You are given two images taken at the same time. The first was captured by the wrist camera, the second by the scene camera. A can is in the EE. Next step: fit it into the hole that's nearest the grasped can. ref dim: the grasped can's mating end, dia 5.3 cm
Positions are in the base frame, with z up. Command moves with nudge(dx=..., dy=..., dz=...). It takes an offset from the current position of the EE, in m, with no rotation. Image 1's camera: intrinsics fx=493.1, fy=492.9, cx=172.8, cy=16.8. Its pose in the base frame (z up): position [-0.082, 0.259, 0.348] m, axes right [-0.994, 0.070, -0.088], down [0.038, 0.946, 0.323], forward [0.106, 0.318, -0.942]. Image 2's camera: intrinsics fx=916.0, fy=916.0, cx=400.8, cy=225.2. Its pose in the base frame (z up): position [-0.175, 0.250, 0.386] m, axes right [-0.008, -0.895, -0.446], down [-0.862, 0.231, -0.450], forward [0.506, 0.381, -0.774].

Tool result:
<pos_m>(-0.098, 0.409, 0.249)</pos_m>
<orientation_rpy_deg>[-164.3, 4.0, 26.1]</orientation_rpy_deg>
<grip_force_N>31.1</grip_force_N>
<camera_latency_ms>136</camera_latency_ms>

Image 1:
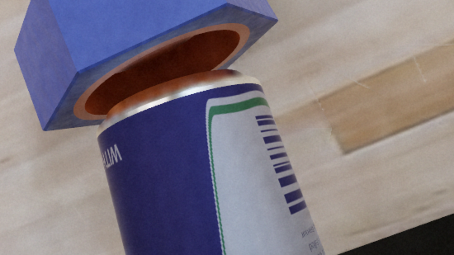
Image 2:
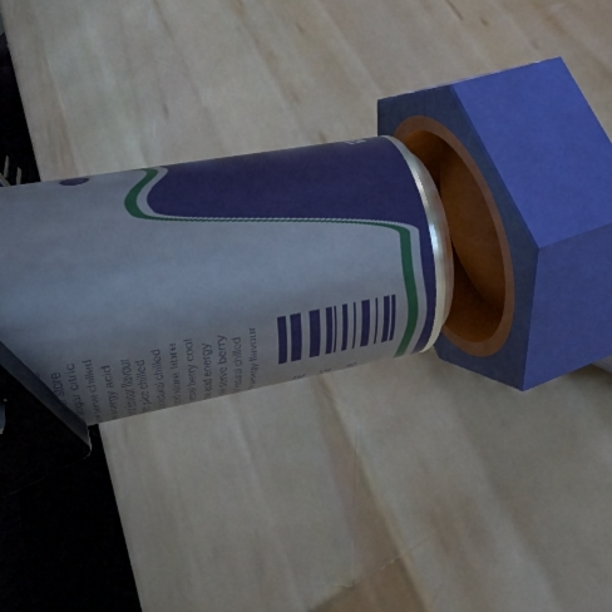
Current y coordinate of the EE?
0.409 m

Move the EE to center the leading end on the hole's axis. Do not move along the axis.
nudge(dx=0.000, dy=0.002, dz=-0.003)

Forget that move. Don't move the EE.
nudge(dx=0.000, dy=0.000, dz=0.000)
